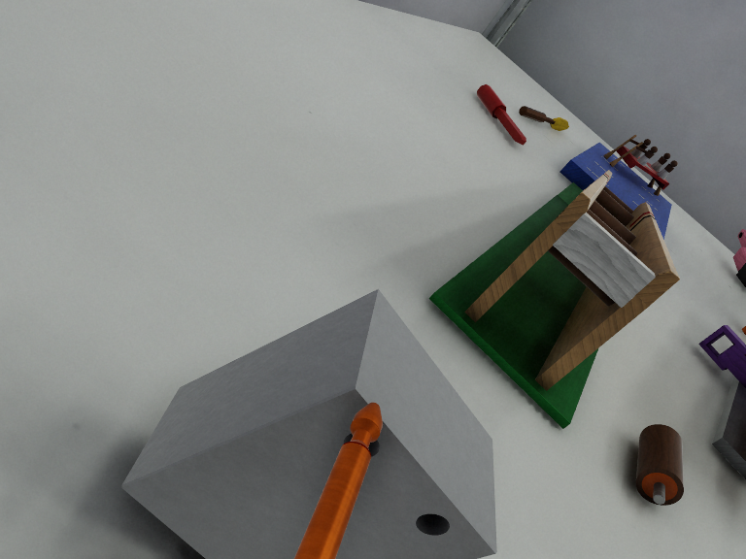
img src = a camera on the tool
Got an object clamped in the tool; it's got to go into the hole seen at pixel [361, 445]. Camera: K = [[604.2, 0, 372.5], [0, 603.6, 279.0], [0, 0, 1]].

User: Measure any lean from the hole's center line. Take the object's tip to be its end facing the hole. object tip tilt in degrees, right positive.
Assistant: 7

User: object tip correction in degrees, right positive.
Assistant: -7

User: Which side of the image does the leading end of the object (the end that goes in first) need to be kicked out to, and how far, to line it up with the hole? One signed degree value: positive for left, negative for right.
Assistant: 7°

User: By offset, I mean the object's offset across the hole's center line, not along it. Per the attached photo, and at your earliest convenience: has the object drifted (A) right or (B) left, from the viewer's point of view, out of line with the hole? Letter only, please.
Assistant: A

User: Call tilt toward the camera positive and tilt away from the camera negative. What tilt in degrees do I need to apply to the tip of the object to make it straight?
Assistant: +3°

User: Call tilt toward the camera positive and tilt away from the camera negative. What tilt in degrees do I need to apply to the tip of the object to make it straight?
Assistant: +3°

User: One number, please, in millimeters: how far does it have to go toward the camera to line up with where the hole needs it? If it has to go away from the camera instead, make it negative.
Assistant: -12.1 mm
